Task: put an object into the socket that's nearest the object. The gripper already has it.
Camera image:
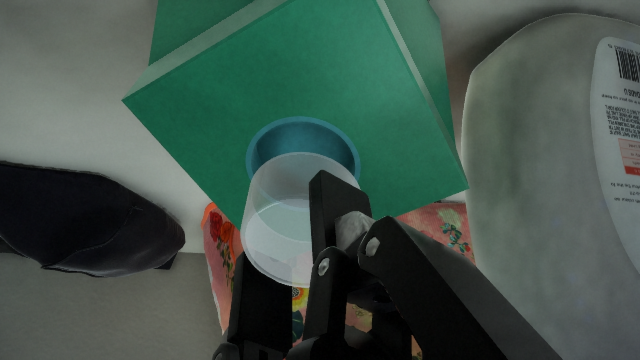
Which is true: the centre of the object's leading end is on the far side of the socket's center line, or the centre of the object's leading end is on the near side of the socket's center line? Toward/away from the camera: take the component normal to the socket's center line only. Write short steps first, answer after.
Leading end at (305, 200), socket at (303, 167)
Gap along the axis ≈ 28.3 mm
Pushed straight in, it lands at (309, 159)
Its miss has a component of 8.4 px to the near side
Scale that way ≈ 1.83 px/mm
Offset = 8.4 / 1.83 = 4.6 mm
So: Near side
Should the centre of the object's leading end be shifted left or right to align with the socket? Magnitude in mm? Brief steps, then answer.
Leading end at (305, 200), socket at (303, 167)
Gap along the axis ≈ 28.3 mm
Pushed straight in, it lands at (309, 159)
Its miss has a component of 5.8 px right
Scale that way ≈ 2.24 px/mm
Offset = 5.8 / 2.24 = 2.6 mm
So: Left, 2.6 mm
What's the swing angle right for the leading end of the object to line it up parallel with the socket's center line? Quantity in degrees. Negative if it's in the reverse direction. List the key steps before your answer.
Leading end at (305, 200)
20 mm back along its center line: (301, 234)
If it were straight, that would be at (302, 235)
The difference has a component of 1.1 px left
At about 2.75 px/mm, that's 1.1 / 2.75 = 0.4 mm
Its back end leans asin(0.4 / 20) = 1° that way, so its leading end points right
So: -1
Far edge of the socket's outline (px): (298, 207)
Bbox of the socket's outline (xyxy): [251, 121, 355, 207]
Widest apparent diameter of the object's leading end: 114 px
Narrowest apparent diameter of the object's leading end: 90 px
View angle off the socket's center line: 36°
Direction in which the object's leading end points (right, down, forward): [0.06, -0.58, 0.81]
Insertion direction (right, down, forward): [0.04, -0.60, 0.80]
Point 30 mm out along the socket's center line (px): (297, 211)
